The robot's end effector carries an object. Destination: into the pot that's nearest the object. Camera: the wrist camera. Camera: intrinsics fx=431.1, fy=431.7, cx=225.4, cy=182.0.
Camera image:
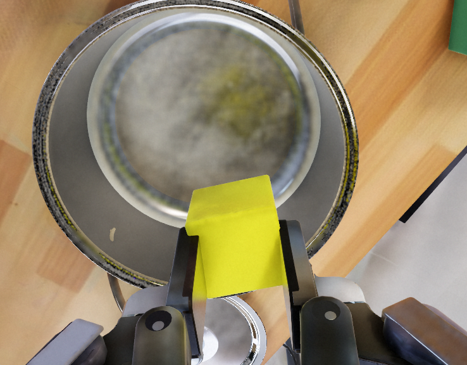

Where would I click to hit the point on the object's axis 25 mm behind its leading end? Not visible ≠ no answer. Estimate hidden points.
(239, 249)

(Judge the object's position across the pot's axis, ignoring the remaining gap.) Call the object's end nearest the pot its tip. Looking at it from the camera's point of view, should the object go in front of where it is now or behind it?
front

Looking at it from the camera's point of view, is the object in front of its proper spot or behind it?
behind

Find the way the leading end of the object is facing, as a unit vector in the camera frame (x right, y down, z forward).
[0.02, -0.37, 0.93]

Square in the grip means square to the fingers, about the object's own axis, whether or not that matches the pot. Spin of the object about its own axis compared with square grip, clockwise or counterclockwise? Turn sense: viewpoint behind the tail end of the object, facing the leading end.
Counterclockwise

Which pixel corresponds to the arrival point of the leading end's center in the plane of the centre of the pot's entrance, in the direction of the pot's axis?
(238, 199)

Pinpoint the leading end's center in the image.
(238, 215)

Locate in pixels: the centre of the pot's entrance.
(196, 168)

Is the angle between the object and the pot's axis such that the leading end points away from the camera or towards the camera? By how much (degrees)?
Away, 3°

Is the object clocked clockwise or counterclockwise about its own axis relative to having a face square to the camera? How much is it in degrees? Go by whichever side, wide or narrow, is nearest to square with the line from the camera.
Counterclockwise, 12°
